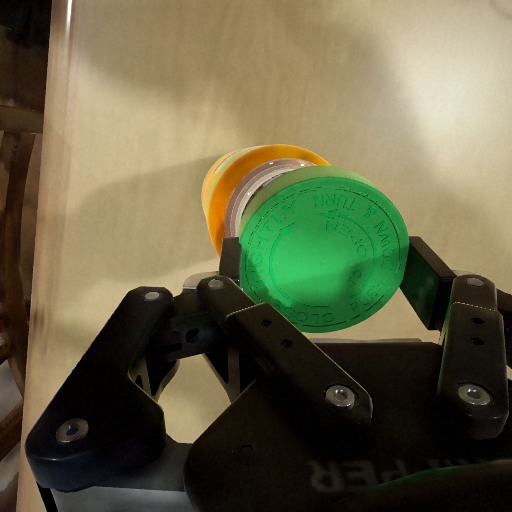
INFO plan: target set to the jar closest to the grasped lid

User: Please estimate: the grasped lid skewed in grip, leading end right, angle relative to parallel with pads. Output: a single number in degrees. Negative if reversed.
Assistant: 0
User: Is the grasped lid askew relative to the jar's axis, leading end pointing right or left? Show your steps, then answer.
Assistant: Leading end at (315, 244)
10 mm back along its center line: (319, 253)
If it were straight, that would be at (322, 249)
The difference has a component of 2.9 px left
At about 2.3 px/mm, that's 2.9 / 2.3 = 1.3 mm
Its tail end leans asin(1.3 / 10) = 7° that way, so its leading end points right
Final answer: right
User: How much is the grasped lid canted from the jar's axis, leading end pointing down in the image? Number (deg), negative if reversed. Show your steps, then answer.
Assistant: Leading end at (315, 244)
10 mm back along its center line: (319, 253)
If it were straight, that would be at (322, 249)
The difference has a component of 4.2 px down in the image
At about 2.31 px/mm, that's 4.2 / 2.31 = 1.8 mm
Its tail end leans asin(1.8 / 10) = 10° that way, so its leading end points up in the image
Final answer: -10
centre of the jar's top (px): (298, 231)
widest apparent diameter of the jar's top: 120 px
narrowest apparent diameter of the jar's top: 113 px
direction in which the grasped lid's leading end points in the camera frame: [-0.02, -0.42, 0.91]
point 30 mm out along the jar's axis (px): (315, 244)
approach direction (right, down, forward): [-0.15, -0.25, 0.96]
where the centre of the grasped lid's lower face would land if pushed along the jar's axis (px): (298, 231)
